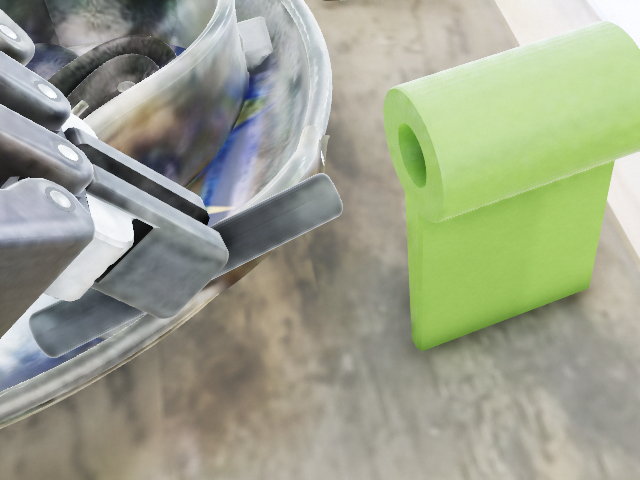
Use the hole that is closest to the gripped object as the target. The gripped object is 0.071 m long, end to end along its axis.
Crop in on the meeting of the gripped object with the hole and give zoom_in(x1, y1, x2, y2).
zoom_in(150, 0, 470, 320)
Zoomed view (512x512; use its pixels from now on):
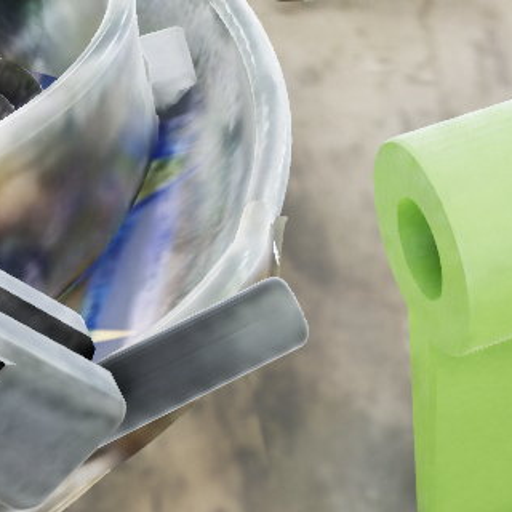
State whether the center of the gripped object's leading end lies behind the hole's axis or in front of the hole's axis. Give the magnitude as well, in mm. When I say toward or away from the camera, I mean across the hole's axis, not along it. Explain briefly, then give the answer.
Leading end at x=297, y=306, hole at x=419, y=249
Gap along the axis ≈ 18.6 mm
Pushed straight in, it lands at x=420, y=264
Its miss has a component of 4.2 px away from the viewer
Scale that way ≈ 2.25 px/mm
Offset = 4.2 / 2.25 = 1.9 mm
=> Behind, 1.9 mm
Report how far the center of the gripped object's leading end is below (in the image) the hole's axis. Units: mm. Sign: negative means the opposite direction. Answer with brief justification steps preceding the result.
Leading end at x=297, y=306, hole at x=419, y=249
Gap along the axis ≈ 18.6 mm
Pushed straight in, it lands at x=420, y=264
Its miss has a component of 14.6 px toward the bottom of the picture
Scale that way ≈ 7.23 px/mm
Offset = 14.6 / 7.23 = 2.0 mm
=> +2.0
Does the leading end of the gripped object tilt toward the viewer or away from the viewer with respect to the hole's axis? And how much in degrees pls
Toward, 7 deg
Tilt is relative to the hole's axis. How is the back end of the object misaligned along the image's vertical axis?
Tilted down
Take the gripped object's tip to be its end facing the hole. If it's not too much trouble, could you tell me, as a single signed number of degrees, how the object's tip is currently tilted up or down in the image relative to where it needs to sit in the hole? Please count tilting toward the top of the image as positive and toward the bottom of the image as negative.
+8°
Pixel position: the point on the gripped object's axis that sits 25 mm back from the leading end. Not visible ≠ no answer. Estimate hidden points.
x=132, y=387
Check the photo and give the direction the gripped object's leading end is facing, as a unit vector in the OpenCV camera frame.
[0.89, -0.45, 0.08]
